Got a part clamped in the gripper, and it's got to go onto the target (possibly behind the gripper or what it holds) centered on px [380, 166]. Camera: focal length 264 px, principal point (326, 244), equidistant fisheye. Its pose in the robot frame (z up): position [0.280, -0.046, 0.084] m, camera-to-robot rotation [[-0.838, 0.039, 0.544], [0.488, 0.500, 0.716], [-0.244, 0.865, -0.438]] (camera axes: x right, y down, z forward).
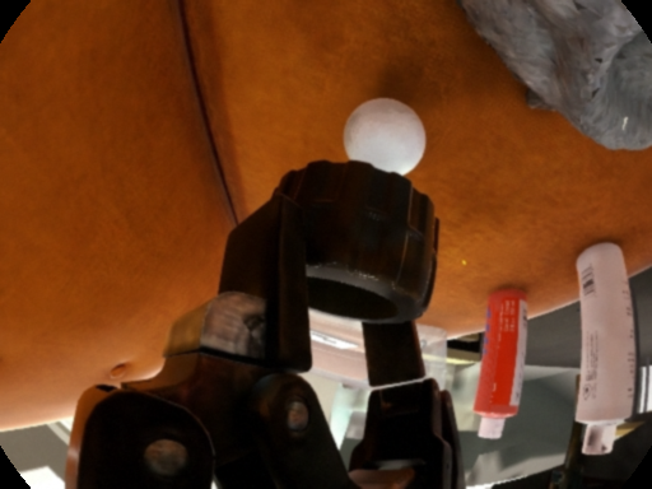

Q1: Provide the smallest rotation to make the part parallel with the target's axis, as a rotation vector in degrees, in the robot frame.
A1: [0, 0, 0]
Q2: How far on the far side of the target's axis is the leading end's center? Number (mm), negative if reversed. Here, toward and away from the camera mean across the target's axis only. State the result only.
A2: 4.2
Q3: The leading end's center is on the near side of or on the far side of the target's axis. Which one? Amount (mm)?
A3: Far side, 4.2 mm
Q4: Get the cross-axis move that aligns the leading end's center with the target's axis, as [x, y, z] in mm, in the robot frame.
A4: [-7.0, -0.9, 0.0]
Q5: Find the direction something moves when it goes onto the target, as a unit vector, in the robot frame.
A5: [0.00, 0.00, -1.00]
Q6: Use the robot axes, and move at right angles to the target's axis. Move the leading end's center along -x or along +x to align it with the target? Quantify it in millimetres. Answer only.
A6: -x, 7.0 mm
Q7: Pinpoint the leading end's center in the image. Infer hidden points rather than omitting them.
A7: (354, 219)
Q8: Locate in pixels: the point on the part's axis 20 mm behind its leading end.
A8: (342, 268)
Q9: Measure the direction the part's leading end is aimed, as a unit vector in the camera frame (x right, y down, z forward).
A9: [0.24, -0.87, 0.44]
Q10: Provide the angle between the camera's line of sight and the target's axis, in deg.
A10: 45 degrees
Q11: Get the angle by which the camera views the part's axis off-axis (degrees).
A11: 57 degrees
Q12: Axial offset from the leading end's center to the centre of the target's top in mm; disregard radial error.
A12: 25.4 mm
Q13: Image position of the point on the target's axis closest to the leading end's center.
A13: (370, 216)
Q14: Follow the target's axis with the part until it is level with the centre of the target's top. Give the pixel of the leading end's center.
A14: (365, 170)
